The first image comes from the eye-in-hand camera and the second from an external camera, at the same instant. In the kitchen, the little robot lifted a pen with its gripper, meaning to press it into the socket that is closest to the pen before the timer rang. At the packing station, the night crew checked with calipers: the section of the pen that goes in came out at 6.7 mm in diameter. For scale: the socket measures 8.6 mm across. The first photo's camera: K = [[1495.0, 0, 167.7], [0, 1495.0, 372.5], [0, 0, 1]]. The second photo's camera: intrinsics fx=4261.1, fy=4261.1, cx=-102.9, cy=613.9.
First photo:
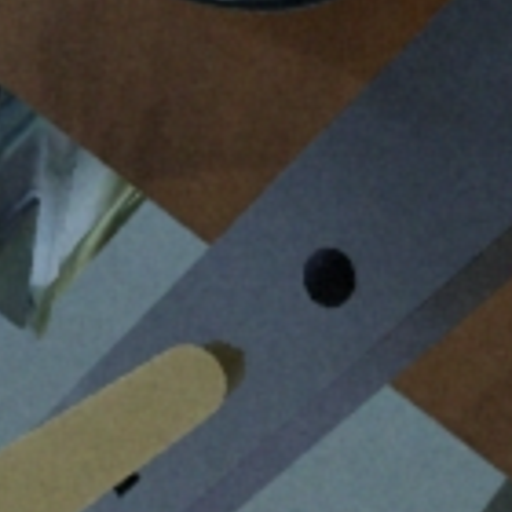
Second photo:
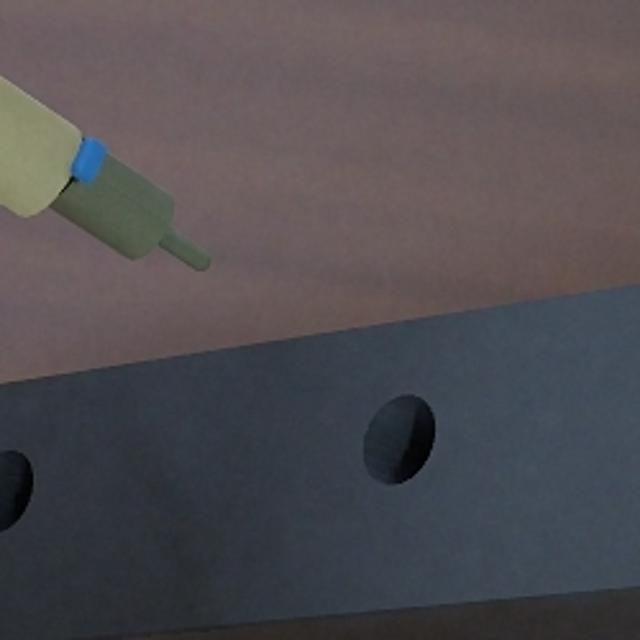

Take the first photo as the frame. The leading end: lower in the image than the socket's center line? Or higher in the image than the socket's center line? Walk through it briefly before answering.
Leading end at (240, 354), socket at (329, 277)
Gap along the axis ≈ 28.1 mm
Pushed straight in, it lands at (355, 325)
Its miss has a component of 52.0 px toward the bottom of the picture
Scale that way ≈ 7.08 px/mm
Offset = 52.0 / 7.08 = 7.3 mm
Answer: Lower
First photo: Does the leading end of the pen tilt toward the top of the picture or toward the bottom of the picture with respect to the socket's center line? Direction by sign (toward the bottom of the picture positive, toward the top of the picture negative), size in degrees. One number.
-8
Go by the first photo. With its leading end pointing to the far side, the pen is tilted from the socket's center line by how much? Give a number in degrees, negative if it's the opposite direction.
13
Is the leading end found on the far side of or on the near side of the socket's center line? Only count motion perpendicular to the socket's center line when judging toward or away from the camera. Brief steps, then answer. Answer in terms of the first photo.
The first photo: leading end at (240, 354), socket at (329, 277)
The second photo: leading end at (208, 265), socket at (399, 440)
Let g be the gap along the axis, d the offset away from the first photo's camera, and s the offset downward in the first photo
s ≈ 7.3 mm
In the first photo it looks 12.7 mm out along the axis: 0.54 g + 0.84 d - 0.03 s = 12.7
In the second photo it looks 21.3 mm out along the axis: 0.7 g - 0.71 d - 0.04 s = 21.3
Solving: g = 28.1 mm, d = -2.7 mm
Answer: Near side
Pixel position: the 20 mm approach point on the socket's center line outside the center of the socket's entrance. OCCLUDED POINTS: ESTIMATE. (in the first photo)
(247, 293)
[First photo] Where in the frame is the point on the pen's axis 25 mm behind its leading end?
(160, 407)
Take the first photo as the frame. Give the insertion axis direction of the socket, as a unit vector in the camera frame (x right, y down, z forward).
[0.62, -0.16, 0.77]
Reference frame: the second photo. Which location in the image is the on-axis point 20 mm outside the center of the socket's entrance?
(252, 377)
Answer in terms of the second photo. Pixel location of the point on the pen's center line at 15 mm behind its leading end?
(82, 181)
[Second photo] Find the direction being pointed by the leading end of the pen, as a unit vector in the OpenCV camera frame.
[0.76, 0.45, 0.47]
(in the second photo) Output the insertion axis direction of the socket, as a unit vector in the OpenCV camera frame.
[0.72, 0.25, 0.64]
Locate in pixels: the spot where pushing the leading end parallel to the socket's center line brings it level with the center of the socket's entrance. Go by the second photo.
(415, 358)
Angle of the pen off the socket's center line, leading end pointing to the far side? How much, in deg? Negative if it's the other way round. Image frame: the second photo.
-13
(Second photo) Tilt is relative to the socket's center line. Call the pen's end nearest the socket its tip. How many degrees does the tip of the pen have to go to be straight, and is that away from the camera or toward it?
13°, away from the camera
